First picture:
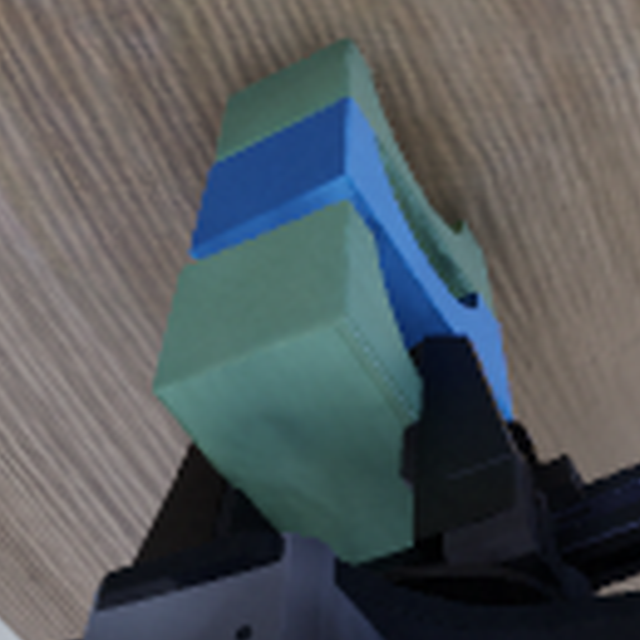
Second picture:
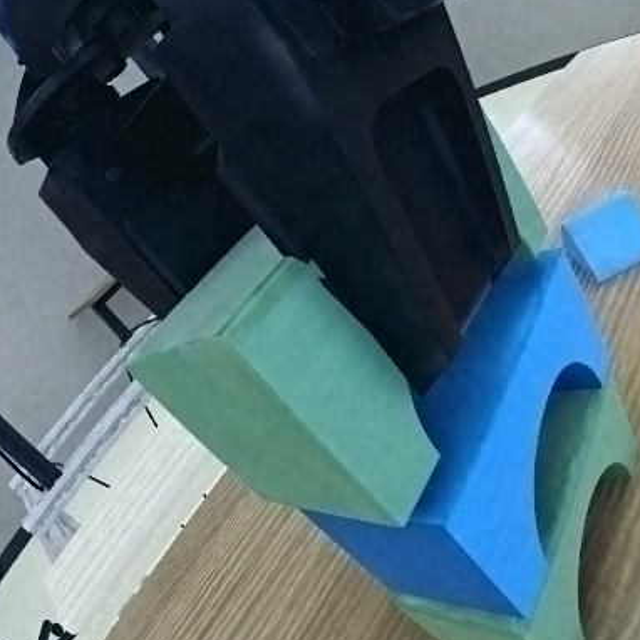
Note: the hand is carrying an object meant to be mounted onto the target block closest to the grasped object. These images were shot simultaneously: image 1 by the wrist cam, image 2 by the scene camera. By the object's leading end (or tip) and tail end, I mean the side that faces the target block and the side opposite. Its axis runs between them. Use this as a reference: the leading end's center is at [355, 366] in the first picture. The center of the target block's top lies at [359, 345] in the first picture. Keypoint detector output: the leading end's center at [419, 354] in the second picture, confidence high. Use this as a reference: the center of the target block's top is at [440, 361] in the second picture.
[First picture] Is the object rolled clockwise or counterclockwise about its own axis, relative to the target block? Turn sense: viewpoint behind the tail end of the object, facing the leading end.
clockwise
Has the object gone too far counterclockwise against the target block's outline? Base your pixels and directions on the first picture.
No
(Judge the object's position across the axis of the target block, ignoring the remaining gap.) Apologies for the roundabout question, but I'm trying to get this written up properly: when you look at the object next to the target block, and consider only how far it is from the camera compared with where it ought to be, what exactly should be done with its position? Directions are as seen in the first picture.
Move it closer to the camera
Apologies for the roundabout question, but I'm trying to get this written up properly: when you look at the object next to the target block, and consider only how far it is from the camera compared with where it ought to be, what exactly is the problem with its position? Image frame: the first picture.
It's too far from the camera
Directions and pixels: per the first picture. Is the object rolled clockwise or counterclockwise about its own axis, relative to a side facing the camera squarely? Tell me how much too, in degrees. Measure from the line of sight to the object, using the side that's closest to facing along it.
counterclockwise, 29°
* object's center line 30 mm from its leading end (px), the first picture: [352, 497]
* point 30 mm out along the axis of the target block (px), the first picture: [357, 470]
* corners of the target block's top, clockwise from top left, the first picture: [183, 251], [347, 172], [517, 423], [368, 484]
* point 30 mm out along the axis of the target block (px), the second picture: [334, 209]
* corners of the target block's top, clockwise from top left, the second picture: [435, 272], [564, 241], [445, 527], [289, 506]
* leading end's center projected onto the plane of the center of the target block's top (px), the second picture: [429, 368]
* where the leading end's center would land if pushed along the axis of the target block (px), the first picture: [355, 354]
